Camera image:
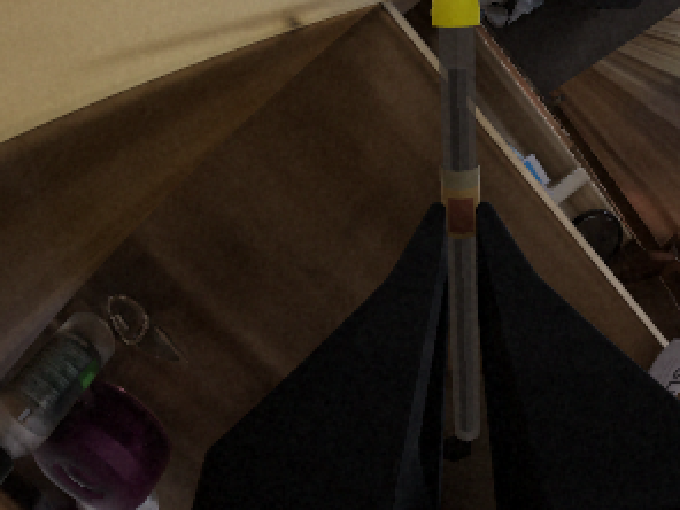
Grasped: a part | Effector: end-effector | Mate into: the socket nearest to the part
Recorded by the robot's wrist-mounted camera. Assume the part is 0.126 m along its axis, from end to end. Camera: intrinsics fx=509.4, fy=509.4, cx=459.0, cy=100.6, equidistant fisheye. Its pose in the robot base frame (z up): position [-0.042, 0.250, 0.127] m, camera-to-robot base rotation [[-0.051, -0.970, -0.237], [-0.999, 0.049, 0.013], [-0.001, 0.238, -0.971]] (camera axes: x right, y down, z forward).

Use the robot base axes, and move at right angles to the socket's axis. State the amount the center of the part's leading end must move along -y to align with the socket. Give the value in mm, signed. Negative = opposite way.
-3.7
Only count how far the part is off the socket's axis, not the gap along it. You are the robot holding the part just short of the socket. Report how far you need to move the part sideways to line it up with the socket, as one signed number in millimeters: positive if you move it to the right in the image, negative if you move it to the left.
-4.0 mm
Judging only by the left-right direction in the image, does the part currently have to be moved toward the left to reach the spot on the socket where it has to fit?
Yes
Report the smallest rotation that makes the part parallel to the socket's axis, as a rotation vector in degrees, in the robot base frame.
[0, 0, 1]
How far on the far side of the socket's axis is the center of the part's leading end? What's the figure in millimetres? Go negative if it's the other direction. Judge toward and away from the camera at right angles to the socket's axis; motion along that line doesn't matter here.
+4.5
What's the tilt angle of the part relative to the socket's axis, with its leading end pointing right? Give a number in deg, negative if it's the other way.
-1.0
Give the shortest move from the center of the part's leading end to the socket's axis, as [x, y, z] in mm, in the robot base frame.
[0.0, 3.7, 4.7]
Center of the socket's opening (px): (454,448)
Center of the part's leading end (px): (467,433)
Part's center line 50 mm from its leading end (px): (463,299)
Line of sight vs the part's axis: 38.9°
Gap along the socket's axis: 1.2 mm
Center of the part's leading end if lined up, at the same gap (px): (454,446)
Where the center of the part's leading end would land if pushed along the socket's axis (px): (467,436)
